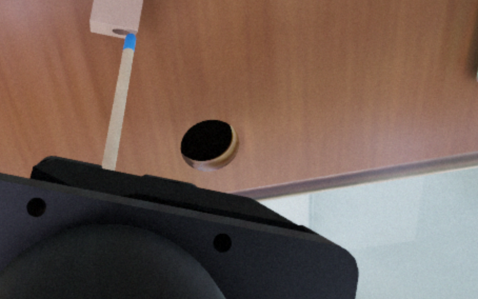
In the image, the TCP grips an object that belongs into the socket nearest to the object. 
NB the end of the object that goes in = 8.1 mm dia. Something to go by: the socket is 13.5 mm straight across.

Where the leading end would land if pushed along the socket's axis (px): (131, 34)
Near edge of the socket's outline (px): (121, 29)

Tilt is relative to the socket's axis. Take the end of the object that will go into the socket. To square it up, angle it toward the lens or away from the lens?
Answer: Toward the lens

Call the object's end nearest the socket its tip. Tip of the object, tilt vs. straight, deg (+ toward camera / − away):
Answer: -24°
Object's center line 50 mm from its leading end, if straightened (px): (119, 103)

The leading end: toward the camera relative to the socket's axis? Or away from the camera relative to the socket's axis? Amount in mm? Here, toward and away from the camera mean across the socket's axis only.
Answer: Unclear from this view: probably between 1.0 mm toward and 10.0 mm away. I'd look again from closer, or from another side.
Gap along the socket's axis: 1.5 mm
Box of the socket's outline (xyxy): [112, 28, 130, 35]
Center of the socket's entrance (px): (121, 32)
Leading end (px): (131, 36)
